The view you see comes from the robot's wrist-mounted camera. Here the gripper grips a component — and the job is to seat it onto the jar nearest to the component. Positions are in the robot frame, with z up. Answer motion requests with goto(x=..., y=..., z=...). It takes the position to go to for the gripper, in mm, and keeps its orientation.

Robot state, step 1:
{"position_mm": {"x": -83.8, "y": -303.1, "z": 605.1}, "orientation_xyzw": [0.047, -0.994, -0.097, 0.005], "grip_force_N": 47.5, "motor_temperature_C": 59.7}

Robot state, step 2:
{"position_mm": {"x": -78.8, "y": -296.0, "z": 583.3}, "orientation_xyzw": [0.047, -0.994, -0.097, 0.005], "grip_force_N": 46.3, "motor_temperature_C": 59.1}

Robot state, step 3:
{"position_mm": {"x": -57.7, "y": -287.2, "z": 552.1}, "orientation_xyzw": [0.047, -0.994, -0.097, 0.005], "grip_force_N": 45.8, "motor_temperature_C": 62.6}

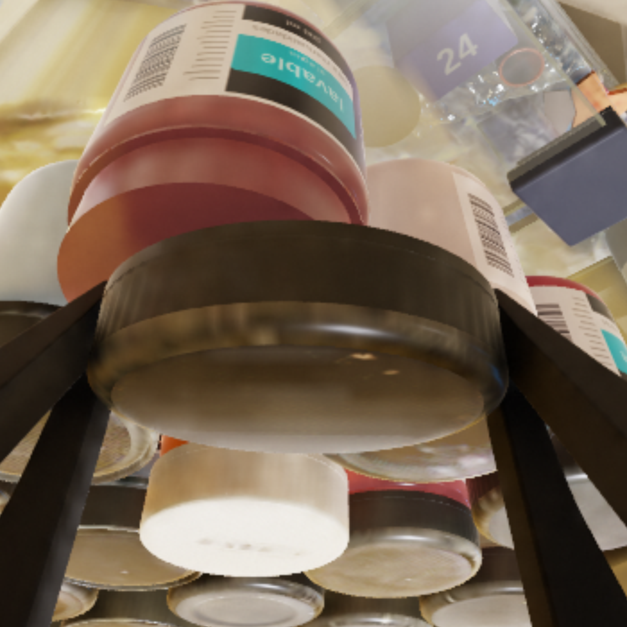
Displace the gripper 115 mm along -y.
goto(x=-57.7, y=-402.2, z=552.1)
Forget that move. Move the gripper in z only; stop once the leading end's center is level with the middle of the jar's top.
goto(x=-57.7, y=-287.2, z=539.5)
